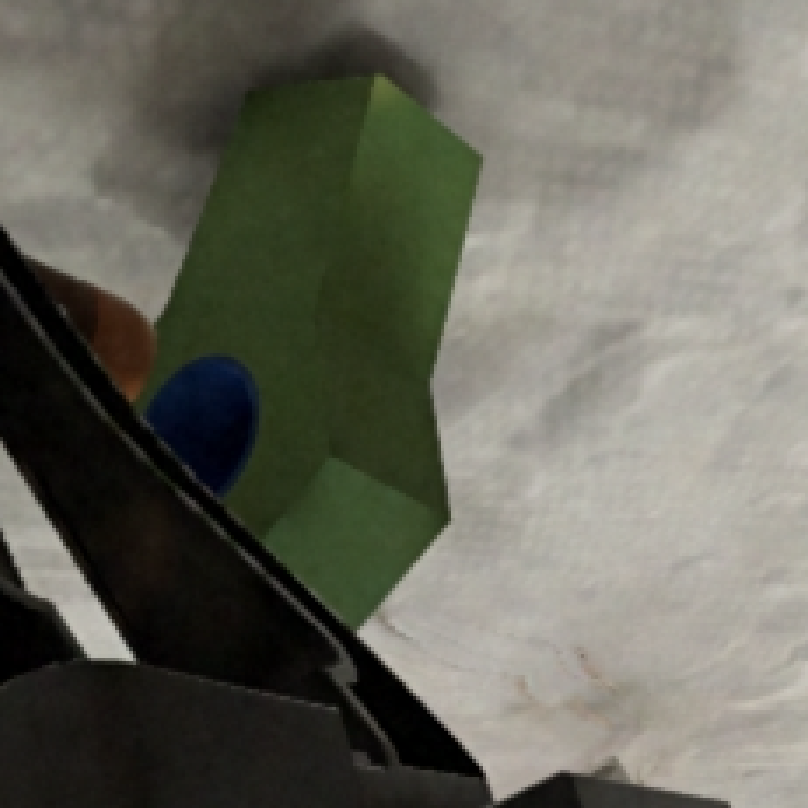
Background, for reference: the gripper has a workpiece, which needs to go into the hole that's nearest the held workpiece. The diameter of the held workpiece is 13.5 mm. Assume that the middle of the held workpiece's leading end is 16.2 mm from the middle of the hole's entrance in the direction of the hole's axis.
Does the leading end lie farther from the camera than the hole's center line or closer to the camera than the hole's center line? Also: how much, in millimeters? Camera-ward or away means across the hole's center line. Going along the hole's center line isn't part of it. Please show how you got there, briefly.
Leading end at (123, 370), hole at (193, 437)
Gap along the axis ≈ 16.2 mm
Pushed straight in, it lands at (224, 421)
Its miss has a component of 21.2 px closer to the camera
Scale that way ≈ 5.55 px/mm
Offset = 21.2 / 5.55 = 3.8 mm
=> Closer, 3.8 mm
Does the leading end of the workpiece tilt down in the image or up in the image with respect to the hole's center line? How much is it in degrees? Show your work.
Leading end at (123, 370)
10 mm back along its center line: (59, 335)
If it were straight, that would be at (55, 335)
The difference has a component of 2.0 px up in the image
At about 9.54 px/mm, that's 2.0 / 9.54 = 0.2 mm
Its back end leans asin(0.2 / 10) = 1° that way, so its leading end points down in the image
=> Down, 1°
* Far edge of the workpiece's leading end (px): (93, 355)
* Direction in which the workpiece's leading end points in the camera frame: [0.69, 0.35, 0.63]
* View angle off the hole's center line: 50°
